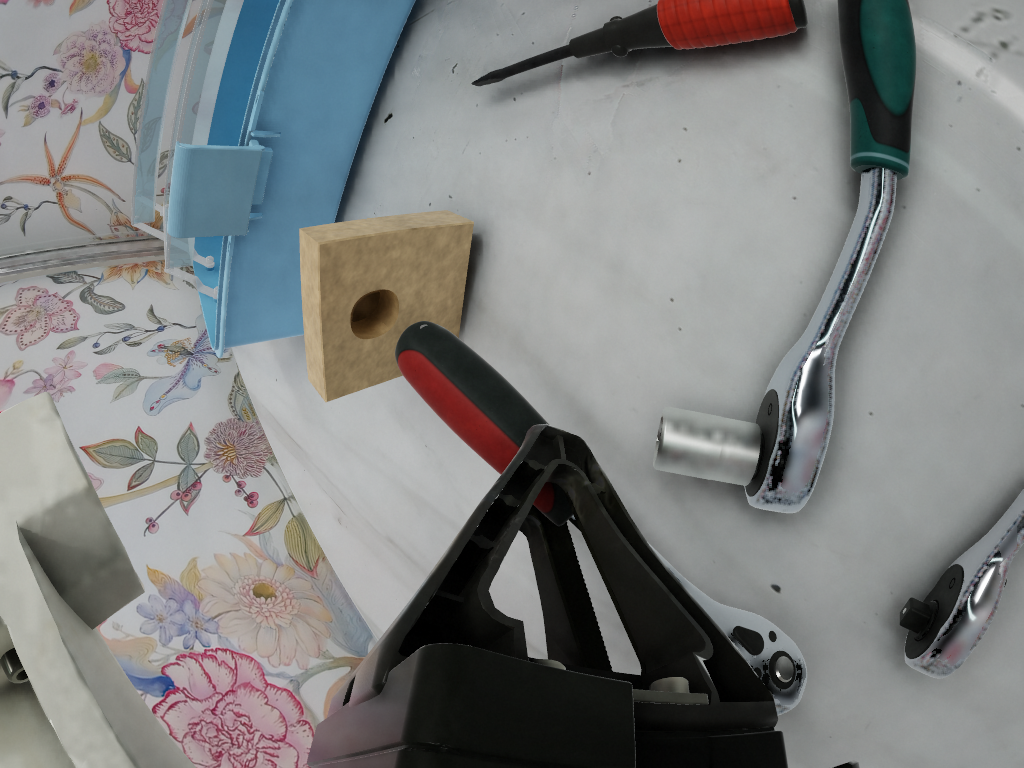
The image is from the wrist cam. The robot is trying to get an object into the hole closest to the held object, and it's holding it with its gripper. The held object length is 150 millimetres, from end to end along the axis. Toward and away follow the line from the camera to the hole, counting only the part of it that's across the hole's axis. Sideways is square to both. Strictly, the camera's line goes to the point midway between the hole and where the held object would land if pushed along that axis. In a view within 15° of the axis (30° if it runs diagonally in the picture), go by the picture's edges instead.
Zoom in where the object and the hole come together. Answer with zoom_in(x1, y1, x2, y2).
zoom_in(210, 160, 560, 510)
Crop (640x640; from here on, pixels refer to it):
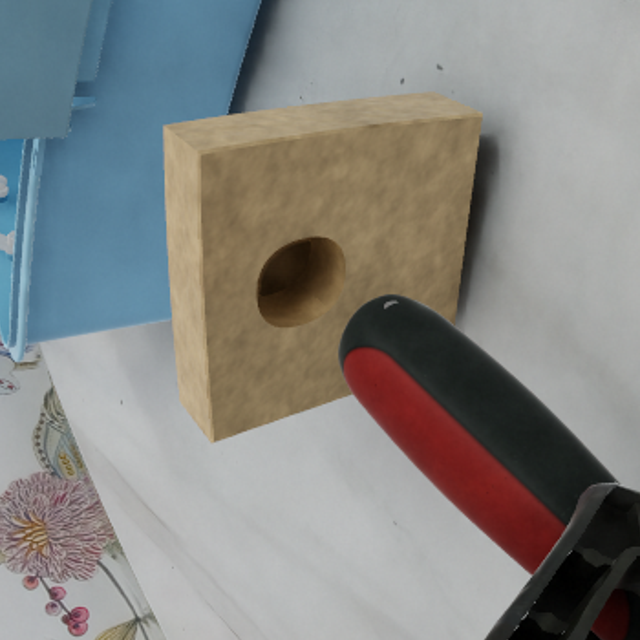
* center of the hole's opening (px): (302, 282)
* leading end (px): (363, 321)
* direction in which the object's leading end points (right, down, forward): [-0.69, -0.66, 0.29]
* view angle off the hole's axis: 39.3 degrees
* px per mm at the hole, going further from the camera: 3.9
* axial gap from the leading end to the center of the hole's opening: 33.6 mm
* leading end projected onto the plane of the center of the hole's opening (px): (268, 242)
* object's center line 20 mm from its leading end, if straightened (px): (437, 382)

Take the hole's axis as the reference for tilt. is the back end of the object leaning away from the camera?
yes

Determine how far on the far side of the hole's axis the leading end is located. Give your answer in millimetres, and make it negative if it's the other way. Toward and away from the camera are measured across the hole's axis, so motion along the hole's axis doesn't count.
-12.7

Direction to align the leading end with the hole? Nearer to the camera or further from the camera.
further

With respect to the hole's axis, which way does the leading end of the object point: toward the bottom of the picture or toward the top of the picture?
up

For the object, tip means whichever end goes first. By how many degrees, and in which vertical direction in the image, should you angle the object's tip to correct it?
5.2° down

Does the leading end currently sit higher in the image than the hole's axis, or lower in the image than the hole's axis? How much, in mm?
1.8 mm higher

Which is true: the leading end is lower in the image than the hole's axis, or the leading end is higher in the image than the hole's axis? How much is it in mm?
1.8 mm higher
